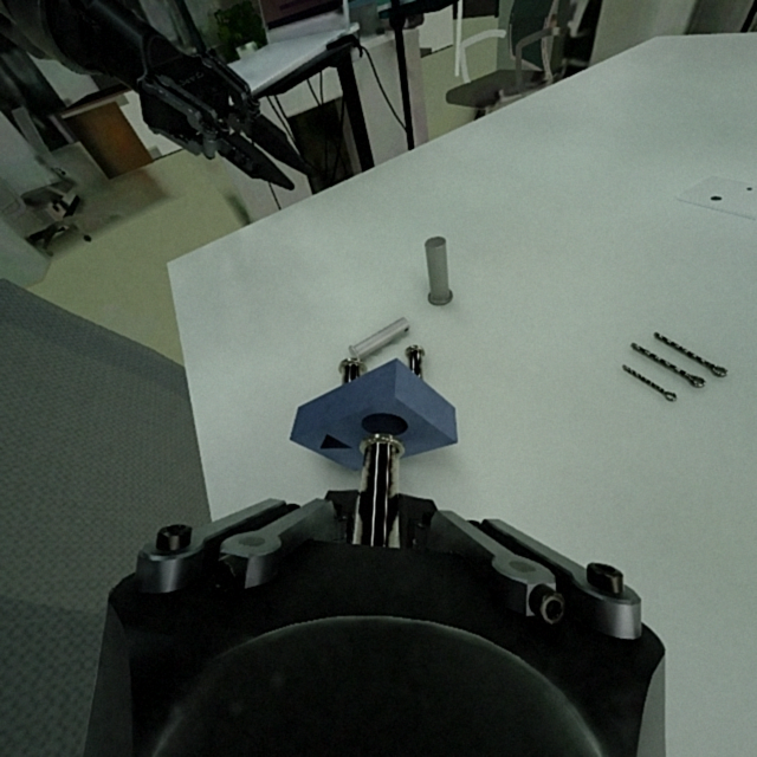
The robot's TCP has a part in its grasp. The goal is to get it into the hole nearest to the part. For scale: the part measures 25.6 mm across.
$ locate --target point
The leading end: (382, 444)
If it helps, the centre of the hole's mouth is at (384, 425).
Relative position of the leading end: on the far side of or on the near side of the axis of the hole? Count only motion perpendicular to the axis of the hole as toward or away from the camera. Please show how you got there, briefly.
Leading end at (382, 444), hole at (384, 425)
Gap along the axis ≈ 9.2 mm
Pushed straight in, it lands at (383, 430)
Its miss has a component of 5.1 px to the far side
Scale that way ≈ 0.83 px/mm
Offset = 5.1 / 0.83 = 6.1 mm
So: Far side
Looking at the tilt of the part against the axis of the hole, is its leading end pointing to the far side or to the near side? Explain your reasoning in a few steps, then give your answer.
If it were straight, the part would be seen about 64° from end-on
It's seen about 59° from end-on
Its back end leans 64 - 59 = 5° to the near side, so its leading end points to the far side
So: Far side
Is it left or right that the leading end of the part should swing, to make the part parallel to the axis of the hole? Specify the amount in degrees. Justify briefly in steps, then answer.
Leading end at (382, 444)
50 mm back along its center line: (376, 536)
If it were straight, that would be at (375, 538)
The difference has a component of 0.7 px right
At about 2.08 px/mm, that's 0.7 / 2.08 = 0.3 mm
Its back end leans asin(0.3 / 50) = 0° that way
So: 0°
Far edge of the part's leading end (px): (381, 455)
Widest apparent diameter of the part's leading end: 44 px
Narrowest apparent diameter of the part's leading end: 23 px
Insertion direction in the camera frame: [0.08, -0.79, 0.61]
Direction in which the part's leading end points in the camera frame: [0.07, -0.74, 0.67]
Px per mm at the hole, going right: 1.7
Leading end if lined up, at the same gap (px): (383, 439)
